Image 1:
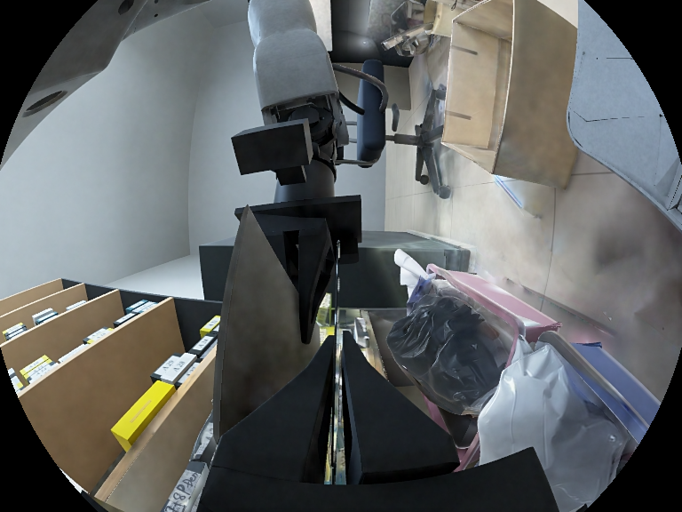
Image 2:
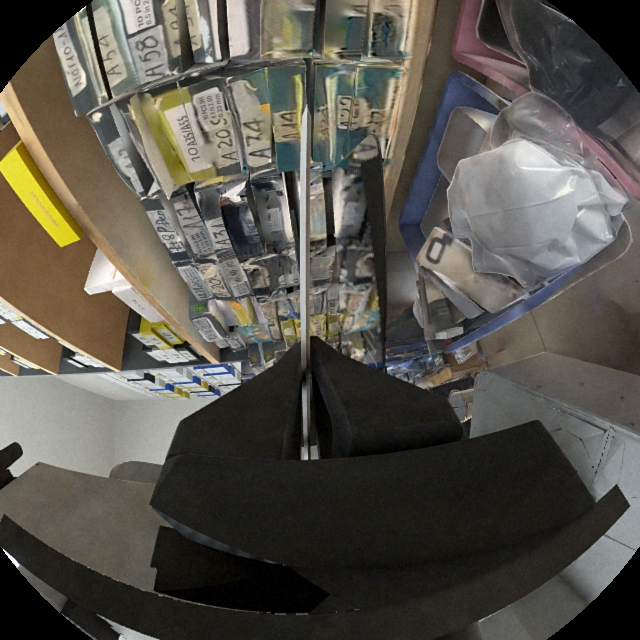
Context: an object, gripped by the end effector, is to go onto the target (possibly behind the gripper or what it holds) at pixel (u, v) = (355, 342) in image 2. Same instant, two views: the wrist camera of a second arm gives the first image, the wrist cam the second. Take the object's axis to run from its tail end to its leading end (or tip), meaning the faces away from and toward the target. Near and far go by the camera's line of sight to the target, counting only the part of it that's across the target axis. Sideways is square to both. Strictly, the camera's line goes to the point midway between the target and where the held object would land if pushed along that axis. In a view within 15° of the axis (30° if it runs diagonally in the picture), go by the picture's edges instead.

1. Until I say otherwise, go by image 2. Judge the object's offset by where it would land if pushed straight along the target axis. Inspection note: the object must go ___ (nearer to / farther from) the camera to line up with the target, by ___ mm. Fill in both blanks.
Farther from, 7.4 mm
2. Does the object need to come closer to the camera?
No.
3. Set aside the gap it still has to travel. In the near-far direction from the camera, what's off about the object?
It's too near the camera.
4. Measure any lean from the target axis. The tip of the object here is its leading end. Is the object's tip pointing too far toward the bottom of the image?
Yes
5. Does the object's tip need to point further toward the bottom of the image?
No
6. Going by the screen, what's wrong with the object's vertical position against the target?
It's low
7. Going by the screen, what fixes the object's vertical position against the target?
Bring it higher
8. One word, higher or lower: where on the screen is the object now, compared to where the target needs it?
lower
